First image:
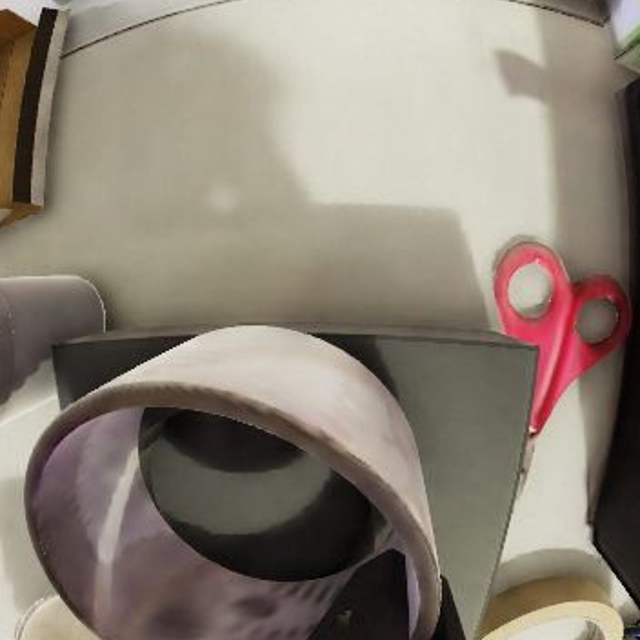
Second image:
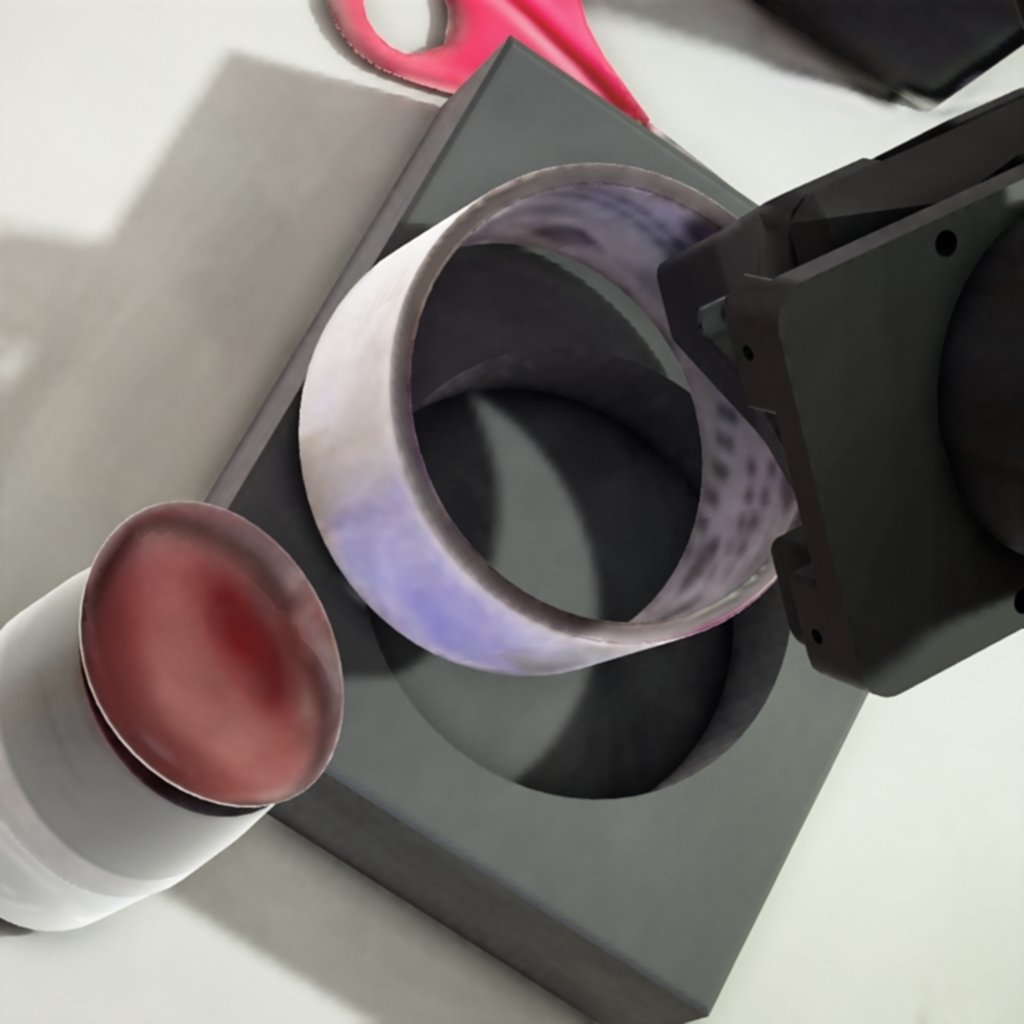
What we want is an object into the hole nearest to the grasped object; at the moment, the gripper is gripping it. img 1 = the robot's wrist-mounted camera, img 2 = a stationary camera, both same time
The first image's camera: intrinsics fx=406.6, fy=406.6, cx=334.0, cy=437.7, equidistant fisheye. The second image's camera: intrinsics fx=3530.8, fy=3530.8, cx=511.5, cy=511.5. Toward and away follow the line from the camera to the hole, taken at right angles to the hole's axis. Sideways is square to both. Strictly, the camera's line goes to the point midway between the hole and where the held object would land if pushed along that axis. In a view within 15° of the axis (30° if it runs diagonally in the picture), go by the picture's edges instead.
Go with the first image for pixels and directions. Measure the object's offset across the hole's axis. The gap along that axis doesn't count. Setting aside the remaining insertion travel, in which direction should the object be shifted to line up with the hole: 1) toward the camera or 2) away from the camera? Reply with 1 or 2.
2
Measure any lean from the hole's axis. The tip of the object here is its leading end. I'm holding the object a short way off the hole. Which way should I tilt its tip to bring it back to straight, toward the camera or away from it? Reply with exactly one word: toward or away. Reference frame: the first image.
away
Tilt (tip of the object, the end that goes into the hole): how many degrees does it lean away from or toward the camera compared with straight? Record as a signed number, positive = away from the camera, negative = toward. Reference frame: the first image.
-5°
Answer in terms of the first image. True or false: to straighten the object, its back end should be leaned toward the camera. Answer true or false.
true
